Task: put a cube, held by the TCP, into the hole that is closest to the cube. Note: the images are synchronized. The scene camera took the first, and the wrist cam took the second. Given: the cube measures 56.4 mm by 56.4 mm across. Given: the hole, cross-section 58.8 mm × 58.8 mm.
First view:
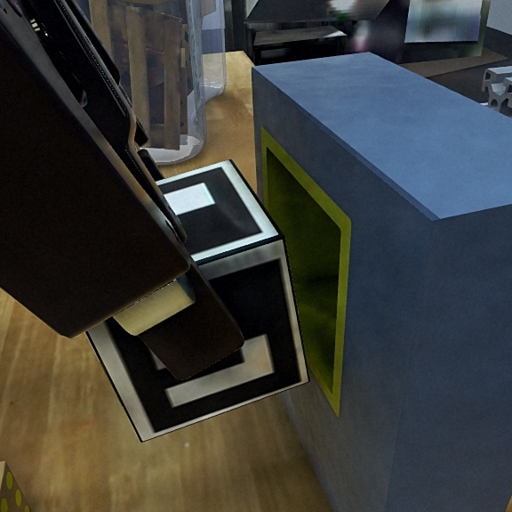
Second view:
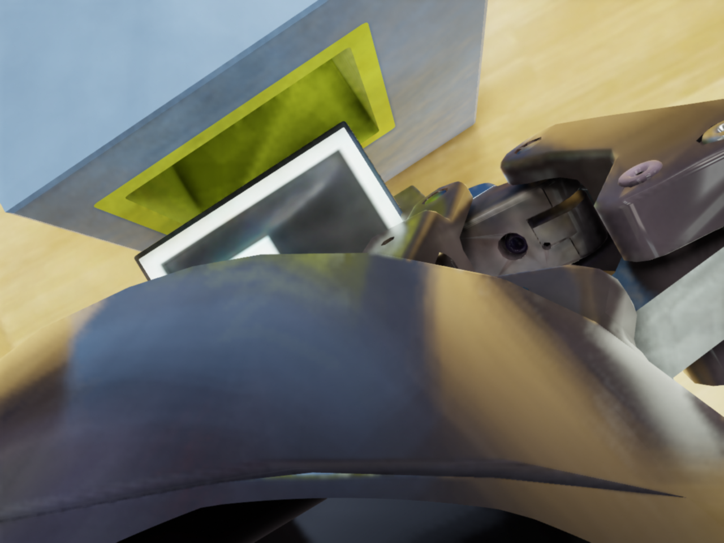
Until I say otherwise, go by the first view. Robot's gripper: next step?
Tilt the cube's back end 6° toward the top of the picture and 5° toward the viewer, pivoting on its leading end. Move the cube 1.8 mm toward the bottom of the picture and 7.9 mm toward the viewer. Then slide it straight in.
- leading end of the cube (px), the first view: (270, 266)
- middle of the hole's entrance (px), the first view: (298, 266)
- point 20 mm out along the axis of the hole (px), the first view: (237, 279)
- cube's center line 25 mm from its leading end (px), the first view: (198, 290)
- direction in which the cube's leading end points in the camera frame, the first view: [0.94, -0.31, 0.14]
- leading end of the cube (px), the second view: (264, 199)
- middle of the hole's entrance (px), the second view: (271, 159)
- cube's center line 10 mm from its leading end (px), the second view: (284, 232)
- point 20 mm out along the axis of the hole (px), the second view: (311, 223)
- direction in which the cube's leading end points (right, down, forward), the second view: [-0.53, -0.85, 0.02]
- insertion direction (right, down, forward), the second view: [-0.53, -0.83, 0.16]
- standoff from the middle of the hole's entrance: 6.9 mm
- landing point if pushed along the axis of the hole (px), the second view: (251, 178)
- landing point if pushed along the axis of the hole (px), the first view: (290, 262)
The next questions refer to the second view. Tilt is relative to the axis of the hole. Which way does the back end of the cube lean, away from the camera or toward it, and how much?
Away from the camera, 8 degrees.
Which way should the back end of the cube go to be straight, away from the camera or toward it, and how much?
Toward the camera, 8 degrees.
